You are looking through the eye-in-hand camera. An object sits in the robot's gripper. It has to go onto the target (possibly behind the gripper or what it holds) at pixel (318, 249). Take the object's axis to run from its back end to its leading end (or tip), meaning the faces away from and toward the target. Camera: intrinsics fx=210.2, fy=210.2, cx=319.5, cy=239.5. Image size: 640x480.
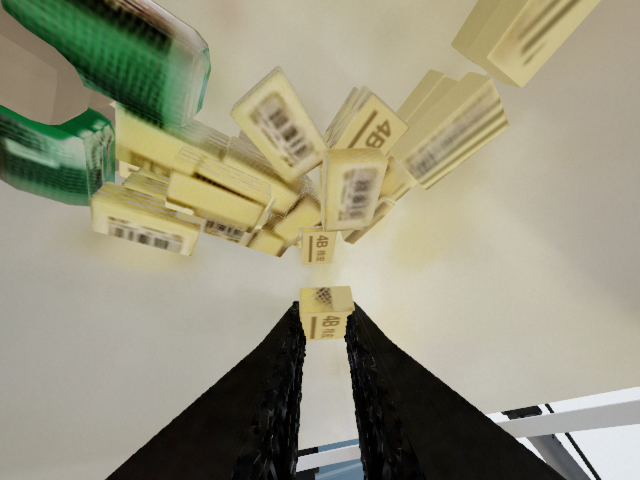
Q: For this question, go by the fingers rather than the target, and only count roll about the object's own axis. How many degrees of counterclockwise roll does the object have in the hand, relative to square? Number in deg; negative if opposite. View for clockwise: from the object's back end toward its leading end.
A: -5
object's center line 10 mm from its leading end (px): [324, 325]
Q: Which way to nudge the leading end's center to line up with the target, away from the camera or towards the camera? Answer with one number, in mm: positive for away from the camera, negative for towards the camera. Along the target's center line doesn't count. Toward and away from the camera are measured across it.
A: -4
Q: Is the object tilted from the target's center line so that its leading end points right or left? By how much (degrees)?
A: right, 3°
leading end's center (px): [322, 303]
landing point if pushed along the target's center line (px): [314, 254]
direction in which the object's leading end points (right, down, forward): [-0.08, -0.73, 0.68]
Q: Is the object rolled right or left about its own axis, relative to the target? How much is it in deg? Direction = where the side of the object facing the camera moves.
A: 0°
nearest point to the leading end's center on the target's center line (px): [327, 298]
